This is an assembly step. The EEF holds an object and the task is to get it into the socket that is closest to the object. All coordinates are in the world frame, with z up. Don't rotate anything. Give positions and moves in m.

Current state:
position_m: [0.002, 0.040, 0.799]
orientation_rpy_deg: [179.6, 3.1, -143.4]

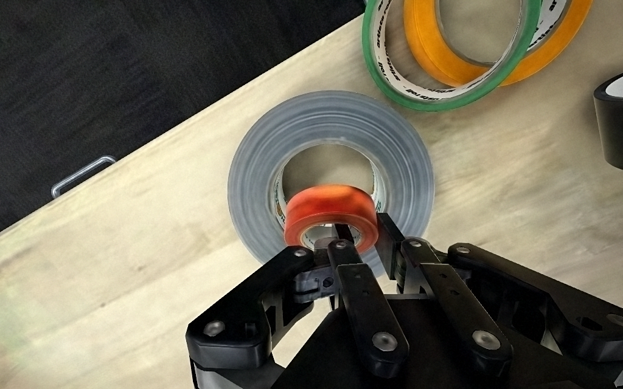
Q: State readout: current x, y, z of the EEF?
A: [0.002, 0.040, 0.799]
